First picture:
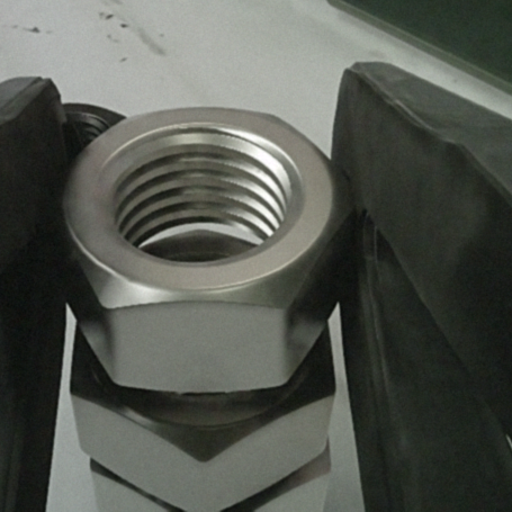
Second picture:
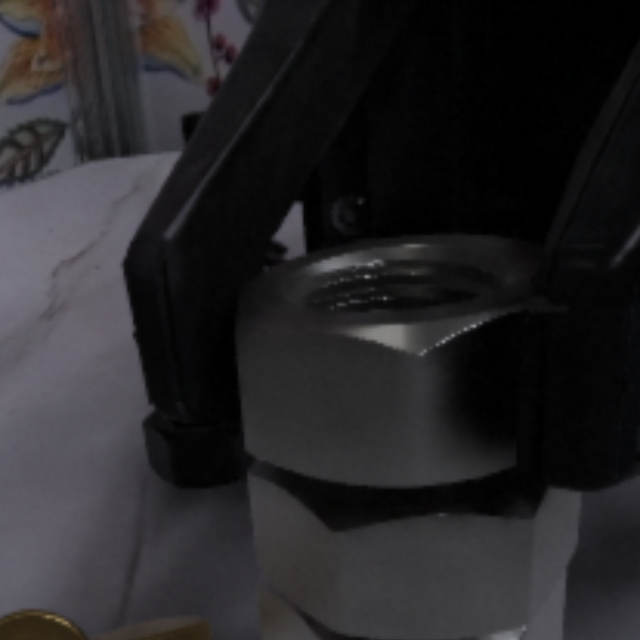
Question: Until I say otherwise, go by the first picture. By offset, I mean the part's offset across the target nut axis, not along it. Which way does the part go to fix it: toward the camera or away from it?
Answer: Toward the camera, 1.6 mm.
